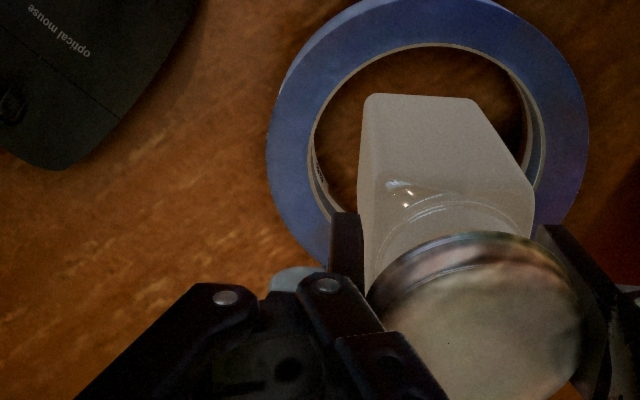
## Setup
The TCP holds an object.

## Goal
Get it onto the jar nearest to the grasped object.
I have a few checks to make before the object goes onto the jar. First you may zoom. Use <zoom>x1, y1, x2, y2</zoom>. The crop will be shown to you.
<zoom>260, 20, 640, 400</zoom>
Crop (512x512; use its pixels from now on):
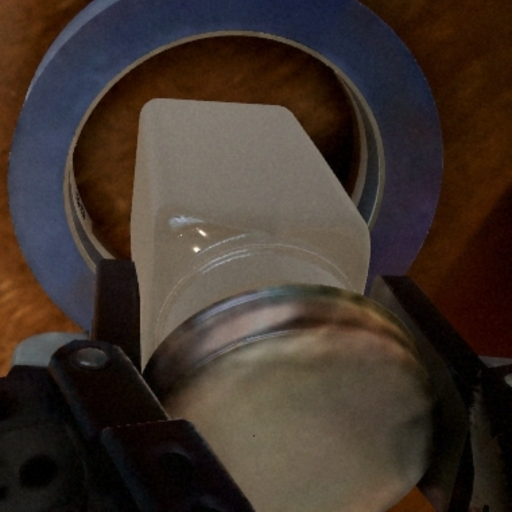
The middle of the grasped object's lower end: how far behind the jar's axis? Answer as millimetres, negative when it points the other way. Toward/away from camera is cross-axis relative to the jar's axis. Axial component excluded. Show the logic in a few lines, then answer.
Leading end at (278, 398), jar at (269, 373)
Gap along the axis ≈ 15.0 mm
Pushed straight on, it lands at (263, 349)
Its miss has a component of 24.2 px toward the viewer
Scale that way ≈ 4.9 px/mm
Offset = 24.2 / 4.9 = 4.9 mm
Answer: -4.9
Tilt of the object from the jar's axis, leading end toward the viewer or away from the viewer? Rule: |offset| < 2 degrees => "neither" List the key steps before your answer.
Leading end at (278, 398)
10 mm back along its center line: (291, 444)
If it were straight, that would be at (289, 437)
The difference has a component of 8.3 px away from the viewer
At about 5.54 px/mm, that's 8.3 / 5.54 = 1.5 mm
Its tail end leans asin(1.5 / 10) = 9° that way, so its leading end points toward the viewer
Answer: toward
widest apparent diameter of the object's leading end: 292 px
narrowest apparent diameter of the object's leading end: 212 px
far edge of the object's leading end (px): (306, 493)
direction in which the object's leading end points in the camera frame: [0.00, -0.54, 0.84]
